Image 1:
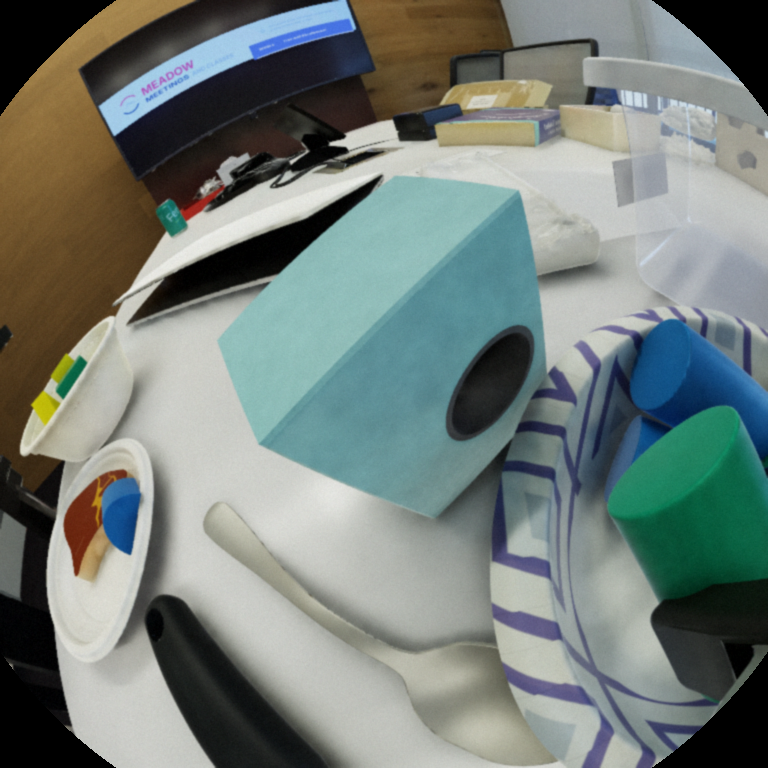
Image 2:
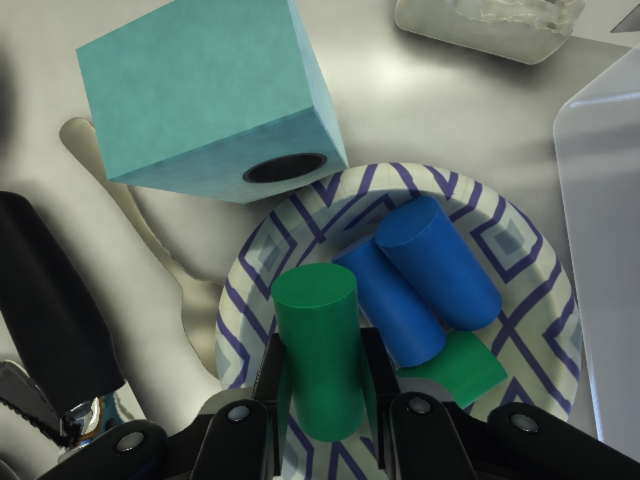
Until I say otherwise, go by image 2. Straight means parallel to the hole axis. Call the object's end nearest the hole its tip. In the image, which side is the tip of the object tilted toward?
Right
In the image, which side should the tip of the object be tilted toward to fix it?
Left
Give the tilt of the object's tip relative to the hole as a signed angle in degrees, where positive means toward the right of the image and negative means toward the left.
+5°
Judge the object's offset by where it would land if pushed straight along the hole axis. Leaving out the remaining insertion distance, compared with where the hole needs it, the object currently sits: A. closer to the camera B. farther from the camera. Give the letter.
A
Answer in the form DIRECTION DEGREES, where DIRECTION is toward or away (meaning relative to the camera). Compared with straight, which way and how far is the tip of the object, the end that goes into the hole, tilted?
toward 23
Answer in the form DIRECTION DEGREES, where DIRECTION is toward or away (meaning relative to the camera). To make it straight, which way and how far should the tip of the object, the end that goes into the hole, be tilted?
away 23
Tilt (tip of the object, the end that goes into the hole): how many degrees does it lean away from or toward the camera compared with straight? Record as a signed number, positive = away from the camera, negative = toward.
-23°
